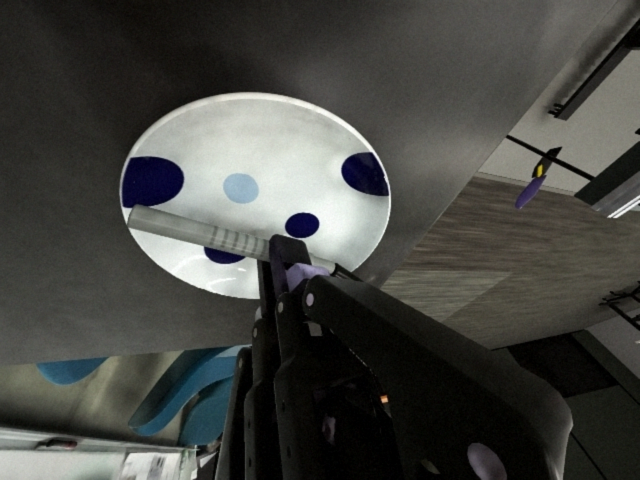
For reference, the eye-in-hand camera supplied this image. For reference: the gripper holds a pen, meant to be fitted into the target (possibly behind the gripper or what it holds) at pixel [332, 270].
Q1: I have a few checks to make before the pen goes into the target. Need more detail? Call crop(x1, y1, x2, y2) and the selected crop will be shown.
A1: crop(270, 210, 370, 310)
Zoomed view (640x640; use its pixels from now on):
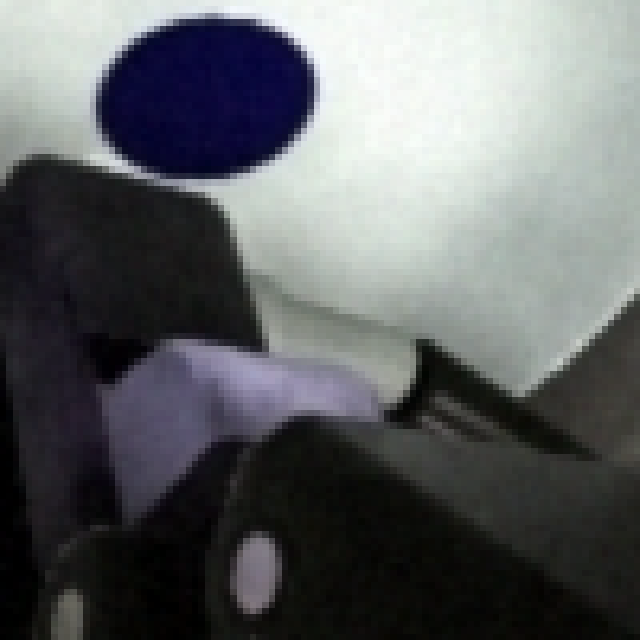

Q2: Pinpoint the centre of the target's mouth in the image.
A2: (400, 385)

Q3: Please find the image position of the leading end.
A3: (390, 366)

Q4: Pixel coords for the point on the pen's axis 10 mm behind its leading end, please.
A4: (314, 346)

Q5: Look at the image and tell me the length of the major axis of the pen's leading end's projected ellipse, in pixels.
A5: 82 px

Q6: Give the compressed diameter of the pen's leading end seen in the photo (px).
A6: 51 px

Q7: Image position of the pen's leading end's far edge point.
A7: (368, 353)

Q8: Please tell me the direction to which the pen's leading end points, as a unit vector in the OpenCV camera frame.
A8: [0.79, 0.27, 0.55]

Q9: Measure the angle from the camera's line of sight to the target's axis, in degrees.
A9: 54°

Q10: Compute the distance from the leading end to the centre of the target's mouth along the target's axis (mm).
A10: 6.7 mm

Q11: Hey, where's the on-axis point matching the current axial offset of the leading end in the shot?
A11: (358, 358)

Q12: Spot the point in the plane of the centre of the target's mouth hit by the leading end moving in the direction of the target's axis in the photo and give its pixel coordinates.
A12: (432, 395)

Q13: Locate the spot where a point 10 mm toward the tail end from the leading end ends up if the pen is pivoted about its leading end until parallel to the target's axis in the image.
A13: (322, 321)

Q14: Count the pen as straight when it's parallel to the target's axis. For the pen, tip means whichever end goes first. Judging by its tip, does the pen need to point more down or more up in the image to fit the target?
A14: down

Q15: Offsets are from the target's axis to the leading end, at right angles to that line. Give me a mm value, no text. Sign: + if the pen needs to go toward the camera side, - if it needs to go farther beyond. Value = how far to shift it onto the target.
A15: -5.8

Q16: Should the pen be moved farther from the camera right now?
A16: Yes
